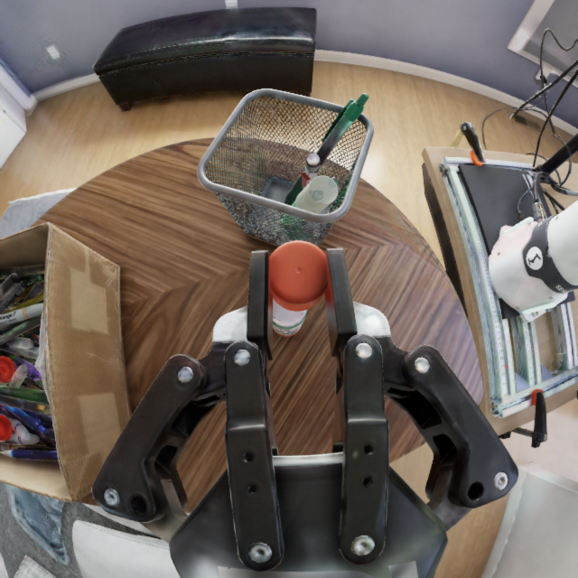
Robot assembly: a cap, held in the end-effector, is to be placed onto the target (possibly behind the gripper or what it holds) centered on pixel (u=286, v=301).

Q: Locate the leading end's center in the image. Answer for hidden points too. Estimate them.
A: (297, 283)
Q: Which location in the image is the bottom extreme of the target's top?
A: (286, 322)
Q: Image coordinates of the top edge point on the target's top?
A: (286, 281)
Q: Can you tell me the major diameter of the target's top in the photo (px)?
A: 42 px
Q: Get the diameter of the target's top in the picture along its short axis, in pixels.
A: 41 px
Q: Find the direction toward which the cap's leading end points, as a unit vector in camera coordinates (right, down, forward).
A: [0.00, 0.21, 0.98]
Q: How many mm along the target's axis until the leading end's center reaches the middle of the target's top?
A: Can't tell exactly from nearly end-on: roughly 17 to 34 mm. A look from the side would help.
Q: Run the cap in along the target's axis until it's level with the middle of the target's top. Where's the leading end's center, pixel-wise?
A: (295, 296)
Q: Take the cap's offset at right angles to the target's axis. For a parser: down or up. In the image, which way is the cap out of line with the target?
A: up
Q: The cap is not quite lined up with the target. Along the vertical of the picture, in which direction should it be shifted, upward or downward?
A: Downward
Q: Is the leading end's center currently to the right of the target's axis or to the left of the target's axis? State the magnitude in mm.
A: right, 5.0 mm
